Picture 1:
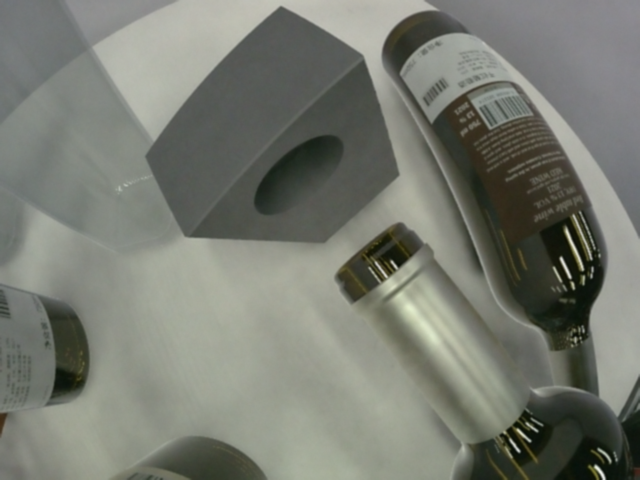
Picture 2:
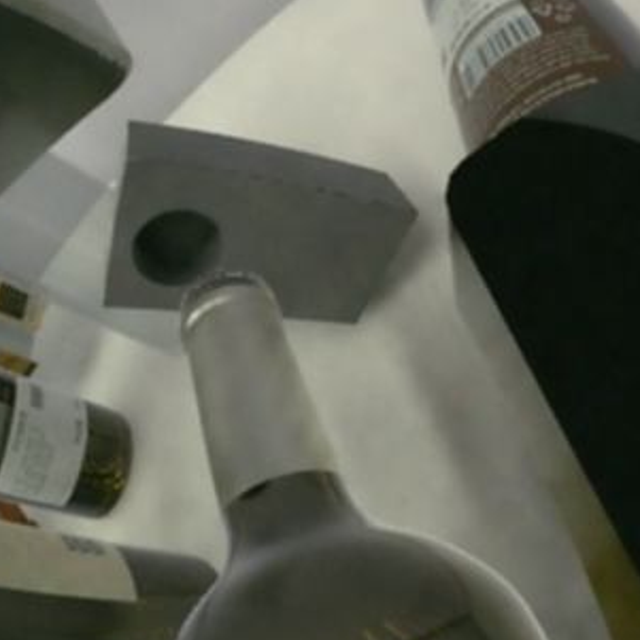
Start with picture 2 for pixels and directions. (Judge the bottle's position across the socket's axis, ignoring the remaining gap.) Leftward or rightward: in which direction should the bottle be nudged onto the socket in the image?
Leftward

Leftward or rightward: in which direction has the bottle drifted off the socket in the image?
Rightward

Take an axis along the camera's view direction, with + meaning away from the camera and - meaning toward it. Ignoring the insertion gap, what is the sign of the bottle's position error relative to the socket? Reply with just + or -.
+

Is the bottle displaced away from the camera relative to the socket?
Yes
